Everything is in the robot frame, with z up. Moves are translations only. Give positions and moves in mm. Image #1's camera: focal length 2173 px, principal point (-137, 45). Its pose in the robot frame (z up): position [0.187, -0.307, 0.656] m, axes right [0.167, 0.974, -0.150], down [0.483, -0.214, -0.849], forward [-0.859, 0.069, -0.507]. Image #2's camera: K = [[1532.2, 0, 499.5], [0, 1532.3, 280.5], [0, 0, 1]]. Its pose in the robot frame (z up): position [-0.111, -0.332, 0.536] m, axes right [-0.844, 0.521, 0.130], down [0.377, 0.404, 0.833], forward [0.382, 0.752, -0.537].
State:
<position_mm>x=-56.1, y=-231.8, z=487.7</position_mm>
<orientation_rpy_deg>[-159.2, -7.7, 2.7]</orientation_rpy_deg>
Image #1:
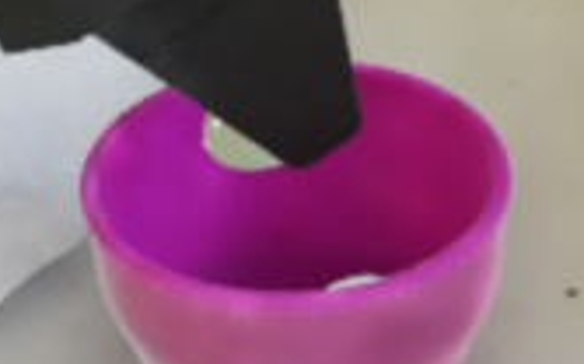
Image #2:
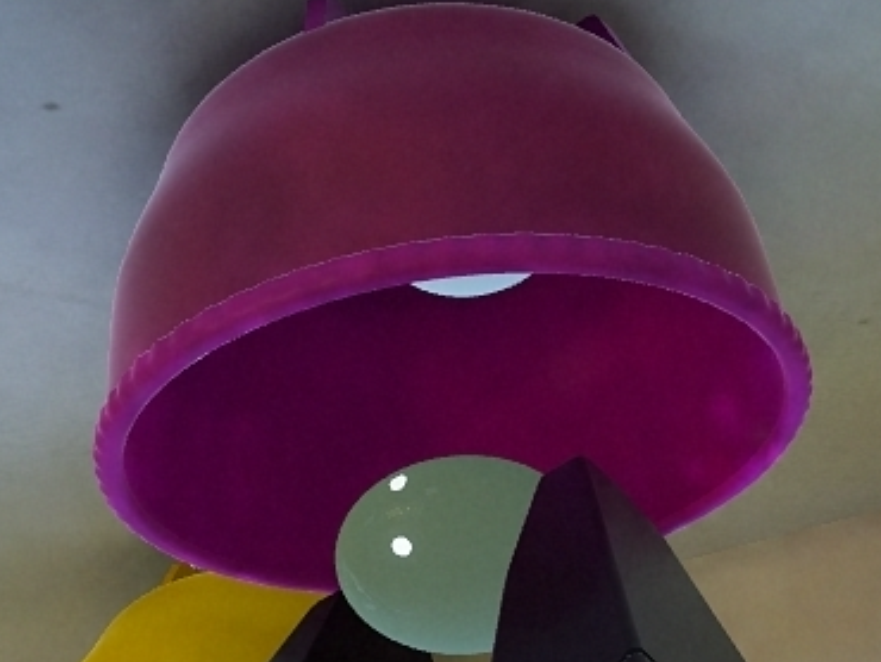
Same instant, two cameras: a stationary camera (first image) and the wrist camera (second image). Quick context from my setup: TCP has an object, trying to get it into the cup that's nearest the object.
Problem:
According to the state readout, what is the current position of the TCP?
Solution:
x=-56.1, y=-231.8, z=487.7
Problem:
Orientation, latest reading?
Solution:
[-159.2, -7.7, 2.7]
